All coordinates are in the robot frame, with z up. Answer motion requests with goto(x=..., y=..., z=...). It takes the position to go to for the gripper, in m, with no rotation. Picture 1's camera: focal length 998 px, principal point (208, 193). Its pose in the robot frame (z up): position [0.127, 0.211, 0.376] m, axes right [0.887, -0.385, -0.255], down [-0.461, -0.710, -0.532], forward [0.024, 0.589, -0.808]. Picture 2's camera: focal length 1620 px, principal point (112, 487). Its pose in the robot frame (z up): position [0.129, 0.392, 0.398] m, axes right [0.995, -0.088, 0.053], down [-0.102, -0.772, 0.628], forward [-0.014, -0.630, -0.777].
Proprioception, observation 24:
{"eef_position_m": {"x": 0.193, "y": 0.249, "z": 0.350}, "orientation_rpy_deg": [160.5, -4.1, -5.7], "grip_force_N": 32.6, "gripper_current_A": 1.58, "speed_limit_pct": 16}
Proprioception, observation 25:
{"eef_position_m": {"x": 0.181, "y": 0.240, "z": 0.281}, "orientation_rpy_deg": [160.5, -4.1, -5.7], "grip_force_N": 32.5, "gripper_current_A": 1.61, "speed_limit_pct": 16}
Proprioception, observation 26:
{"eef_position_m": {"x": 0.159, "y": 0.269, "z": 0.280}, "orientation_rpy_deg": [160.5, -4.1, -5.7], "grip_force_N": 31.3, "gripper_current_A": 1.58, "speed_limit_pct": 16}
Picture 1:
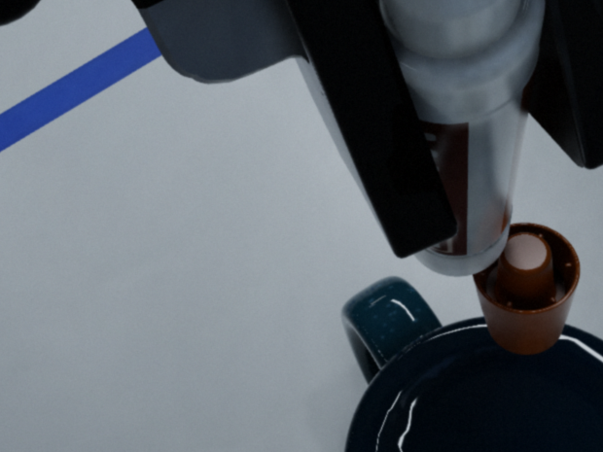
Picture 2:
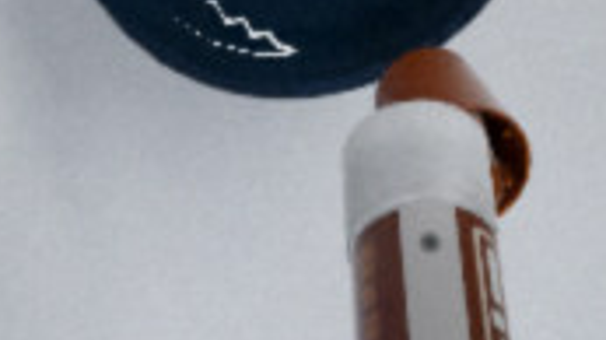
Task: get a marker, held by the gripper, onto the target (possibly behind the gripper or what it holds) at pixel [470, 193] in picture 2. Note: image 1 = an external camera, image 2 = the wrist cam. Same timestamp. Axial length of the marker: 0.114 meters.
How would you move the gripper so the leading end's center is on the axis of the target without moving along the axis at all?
goto(x=0.167, y=0.260, z=0.280)

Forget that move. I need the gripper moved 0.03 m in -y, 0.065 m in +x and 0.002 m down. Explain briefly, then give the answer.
Now at {"x": 0.159, "y": 0.269, "z": 0.280}
Move by {"x": 0.065, "y": -0.030, "z": -0.002}
x: 0.159 + 0.065 = 0.224
y: 0.269 - 0.030 = 0.239
z: 0.280 - 0.002 = 0.278
Answer: goto(x=0.224, y=0.239, z=0.278)
